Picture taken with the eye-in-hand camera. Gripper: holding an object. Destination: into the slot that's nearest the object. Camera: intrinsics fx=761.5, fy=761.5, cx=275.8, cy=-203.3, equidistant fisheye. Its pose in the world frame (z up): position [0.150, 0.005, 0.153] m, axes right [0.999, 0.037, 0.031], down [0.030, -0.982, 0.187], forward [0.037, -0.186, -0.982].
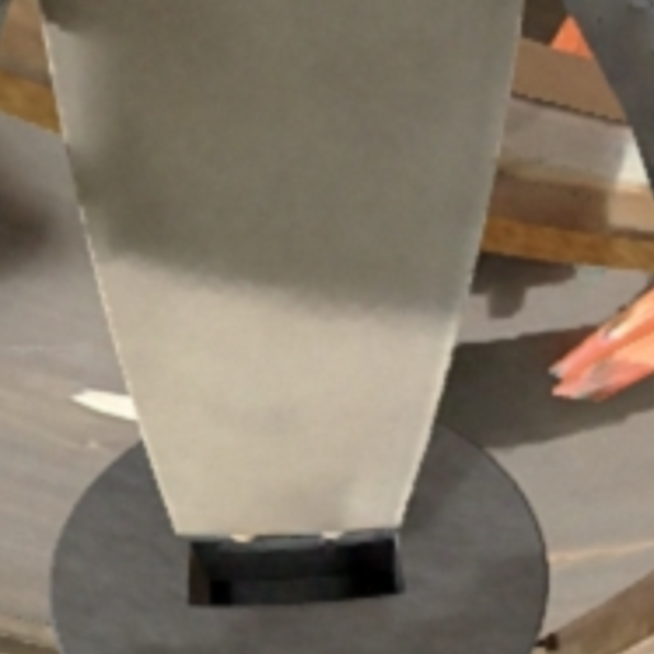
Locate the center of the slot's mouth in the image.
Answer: (294, 571)
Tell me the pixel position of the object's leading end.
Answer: (287, 526)
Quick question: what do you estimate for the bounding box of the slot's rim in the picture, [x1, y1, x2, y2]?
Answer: [186, 528, 405, 606]
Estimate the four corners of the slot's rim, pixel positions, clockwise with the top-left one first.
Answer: (190, 541), (395, 528), (405, 593), (186, 606)
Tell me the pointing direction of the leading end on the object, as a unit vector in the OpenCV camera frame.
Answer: [0.01, 0.96, 0.26]
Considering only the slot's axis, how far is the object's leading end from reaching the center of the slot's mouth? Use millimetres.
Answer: Unclear at this size: roughly 9 to 32 mm. A closer look would settle it.
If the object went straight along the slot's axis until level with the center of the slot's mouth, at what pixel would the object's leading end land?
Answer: (294, 554)
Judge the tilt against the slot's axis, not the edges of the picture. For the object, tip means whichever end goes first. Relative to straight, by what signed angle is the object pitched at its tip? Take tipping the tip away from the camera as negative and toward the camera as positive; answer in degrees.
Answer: -5°
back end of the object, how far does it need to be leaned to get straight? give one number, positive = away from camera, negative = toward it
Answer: +5°
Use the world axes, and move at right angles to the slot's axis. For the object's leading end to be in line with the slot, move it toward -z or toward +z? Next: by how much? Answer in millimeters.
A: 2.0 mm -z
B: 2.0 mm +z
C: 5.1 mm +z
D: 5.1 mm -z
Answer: C
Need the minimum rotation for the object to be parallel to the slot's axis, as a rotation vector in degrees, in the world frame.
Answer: [-4, -1, 4]
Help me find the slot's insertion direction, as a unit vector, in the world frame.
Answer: [0.13, -0.99, 0.00]
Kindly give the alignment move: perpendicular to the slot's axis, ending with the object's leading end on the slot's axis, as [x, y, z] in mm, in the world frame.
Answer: [-0.3, 0.0, 5.1]
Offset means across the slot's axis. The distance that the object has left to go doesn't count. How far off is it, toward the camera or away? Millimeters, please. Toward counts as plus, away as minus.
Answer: -5.0 mm
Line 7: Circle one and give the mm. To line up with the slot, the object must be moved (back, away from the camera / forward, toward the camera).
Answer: Forward, toward the camera, 5.0 mm
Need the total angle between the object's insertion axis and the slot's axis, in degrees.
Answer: 6°
